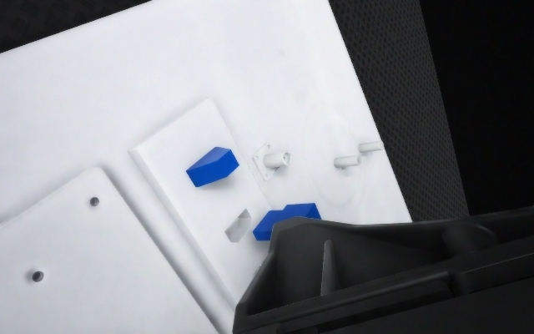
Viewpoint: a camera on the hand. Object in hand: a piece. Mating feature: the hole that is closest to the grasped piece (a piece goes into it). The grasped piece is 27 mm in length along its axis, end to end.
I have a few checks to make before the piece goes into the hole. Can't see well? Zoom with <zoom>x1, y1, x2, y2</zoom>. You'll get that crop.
<zoom>190, 180, 290, 280</zoom>
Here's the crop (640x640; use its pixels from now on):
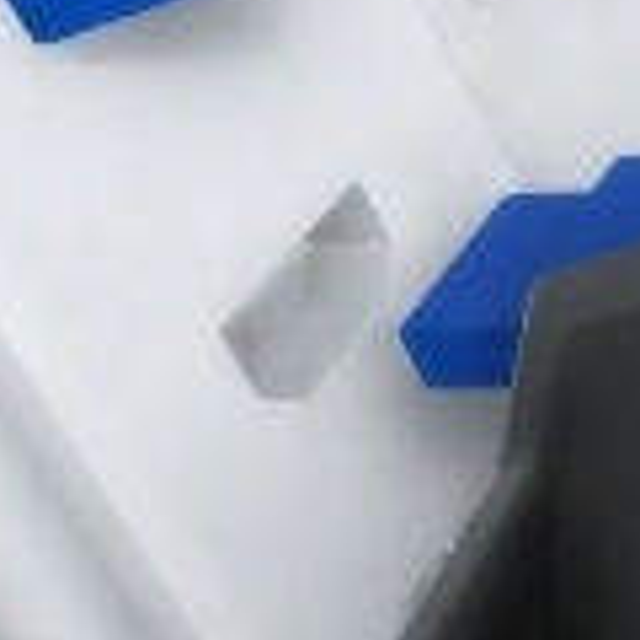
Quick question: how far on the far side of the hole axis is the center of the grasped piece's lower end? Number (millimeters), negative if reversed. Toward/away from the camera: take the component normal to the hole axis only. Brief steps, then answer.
Leading end at (474, 303), hole at (321, 302)
Gap along the axis ≈ 11.6 mm
Pushed straight in, it lands at (370, 301)
Its miss has a component of 49.4 px to the far side
Scale that way ≈ 9.06 px/mm
Offset = 49.4 / 9.06 = 5.5 mm
=> 5.5
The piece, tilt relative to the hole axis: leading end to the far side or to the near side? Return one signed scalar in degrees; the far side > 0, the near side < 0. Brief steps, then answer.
If it were straight, the piece would be seen about 46° from end-on
It's seen about 51° from end-on
Its rear end leans 51 - 46 = 5° to the far side, so its leading end points to the near side
=> -5
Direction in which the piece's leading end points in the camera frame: [-0.78, 0.11, 0.61]
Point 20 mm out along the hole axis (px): (505, 305)
